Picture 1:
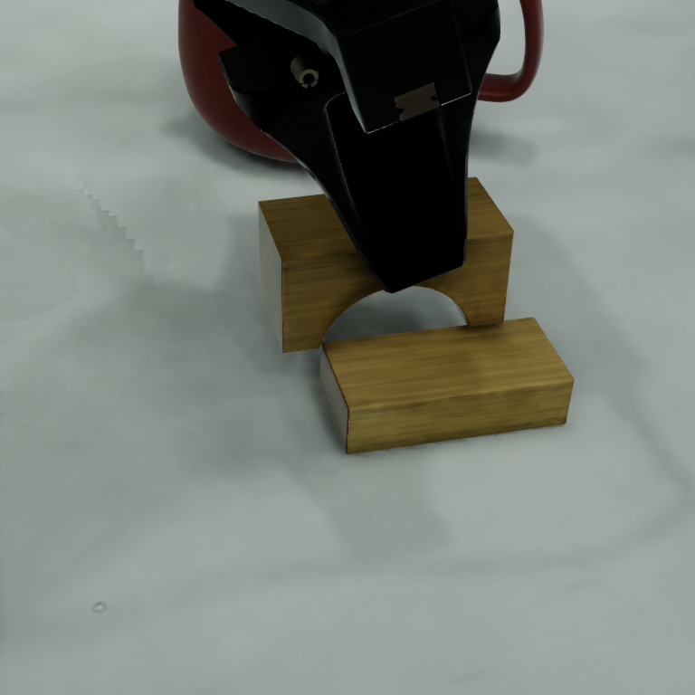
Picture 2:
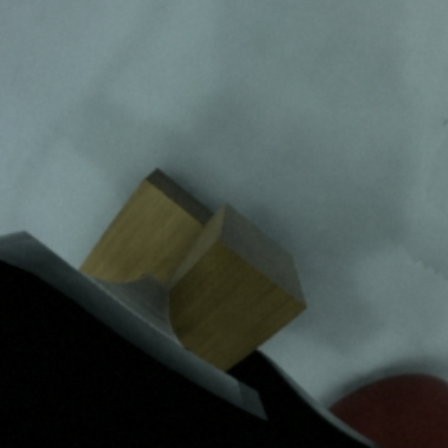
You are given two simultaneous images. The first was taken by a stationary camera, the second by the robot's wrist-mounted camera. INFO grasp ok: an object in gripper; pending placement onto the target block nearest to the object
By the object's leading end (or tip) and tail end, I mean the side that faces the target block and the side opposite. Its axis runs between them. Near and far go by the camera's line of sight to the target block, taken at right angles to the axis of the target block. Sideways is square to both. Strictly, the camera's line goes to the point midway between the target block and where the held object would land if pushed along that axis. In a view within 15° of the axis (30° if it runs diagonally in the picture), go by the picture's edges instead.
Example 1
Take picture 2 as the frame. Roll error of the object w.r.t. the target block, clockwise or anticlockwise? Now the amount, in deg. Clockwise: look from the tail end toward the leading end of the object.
Clockwise, 0.1 degrees
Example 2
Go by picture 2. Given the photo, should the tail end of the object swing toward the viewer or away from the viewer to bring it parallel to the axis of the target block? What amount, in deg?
Away, 1.3 degrees
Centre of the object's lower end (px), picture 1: [380, 306]
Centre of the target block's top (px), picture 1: [446, 359]
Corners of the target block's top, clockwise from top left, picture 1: [319, 340], [535, 314], [577, 379], [347, 410]
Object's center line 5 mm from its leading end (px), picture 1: [380, 291]
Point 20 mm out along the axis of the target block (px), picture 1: [454, 293]
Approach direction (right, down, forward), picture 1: [-0.04, 0.80, 0.60]
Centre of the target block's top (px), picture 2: [130, 263]
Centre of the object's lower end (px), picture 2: [203, 289]
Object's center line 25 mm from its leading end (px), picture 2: [192, 337]
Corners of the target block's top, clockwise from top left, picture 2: [144, 176], [215, 232], [122, 329], [66, 286]
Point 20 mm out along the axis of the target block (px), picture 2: [109, 296]
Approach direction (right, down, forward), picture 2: [0.12, -0.29, 0.95]
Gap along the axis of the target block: 1 mm
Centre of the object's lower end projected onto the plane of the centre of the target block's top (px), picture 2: [203, 287]
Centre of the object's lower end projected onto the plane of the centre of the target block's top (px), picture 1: [380, 309]
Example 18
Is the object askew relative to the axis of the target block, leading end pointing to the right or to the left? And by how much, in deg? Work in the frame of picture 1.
Right, 1.4 degrees
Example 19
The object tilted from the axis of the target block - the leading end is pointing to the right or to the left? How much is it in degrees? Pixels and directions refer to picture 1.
Right, 1.4 degrees
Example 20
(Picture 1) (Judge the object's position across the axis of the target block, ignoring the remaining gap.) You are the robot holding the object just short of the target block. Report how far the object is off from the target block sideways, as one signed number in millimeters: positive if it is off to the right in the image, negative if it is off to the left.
-18 mm
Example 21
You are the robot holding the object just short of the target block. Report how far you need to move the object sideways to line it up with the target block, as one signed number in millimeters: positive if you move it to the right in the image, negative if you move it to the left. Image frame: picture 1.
+18 mm
